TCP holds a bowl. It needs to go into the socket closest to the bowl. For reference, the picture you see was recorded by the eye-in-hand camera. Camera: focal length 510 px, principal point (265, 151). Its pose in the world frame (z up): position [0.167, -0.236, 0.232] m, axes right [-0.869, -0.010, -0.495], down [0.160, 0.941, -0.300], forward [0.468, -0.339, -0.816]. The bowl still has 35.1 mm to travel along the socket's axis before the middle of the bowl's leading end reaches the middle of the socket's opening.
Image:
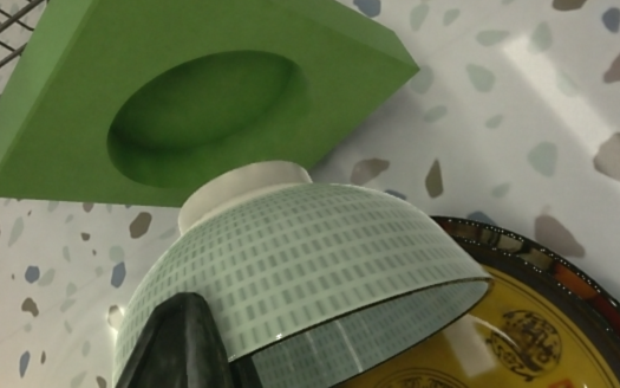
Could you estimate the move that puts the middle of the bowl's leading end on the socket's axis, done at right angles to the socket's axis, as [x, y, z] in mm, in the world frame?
[1.7, 0.7, -2.9]

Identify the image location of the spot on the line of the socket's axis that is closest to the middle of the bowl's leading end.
(245, 206)

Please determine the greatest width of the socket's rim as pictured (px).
215 px

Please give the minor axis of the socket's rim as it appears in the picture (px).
124 px

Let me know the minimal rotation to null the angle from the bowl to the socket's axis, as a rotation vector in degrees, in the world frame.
[-1, 0, -1]

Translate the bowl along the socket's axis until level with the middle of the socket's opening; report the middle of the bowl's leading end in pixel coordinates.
(214, 123)

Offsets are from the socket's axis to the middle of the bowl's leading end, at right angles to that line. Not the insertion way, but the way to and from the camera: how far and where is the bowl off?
3 mm too close to the camera

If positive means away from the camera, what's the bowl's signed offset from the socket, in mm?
-3 mm

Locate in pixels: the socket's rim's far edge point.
(233, 176)

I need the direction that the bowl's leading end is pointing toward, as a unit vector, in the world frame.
[0.42, -0.91, -0.01]

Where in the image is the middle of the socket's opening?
(215, 128)

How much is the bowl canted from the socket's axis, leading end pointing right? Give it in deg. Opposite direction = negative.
0

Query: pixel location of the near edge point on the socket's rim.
(189, 60)

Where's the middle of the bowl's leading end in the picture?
(244, 201)

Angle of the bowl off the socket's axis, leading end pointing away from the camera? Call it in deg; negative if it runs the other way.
1

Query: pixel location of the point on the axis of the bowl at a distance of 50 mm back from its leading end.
(300, 343)

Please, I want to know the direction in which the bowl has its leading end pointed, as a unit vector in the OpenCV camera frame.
[-0.35, -0.78, 0.51]

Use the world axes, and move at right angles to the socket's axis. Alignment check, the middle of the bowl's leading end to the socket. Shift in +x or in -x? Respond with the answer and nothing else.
+x
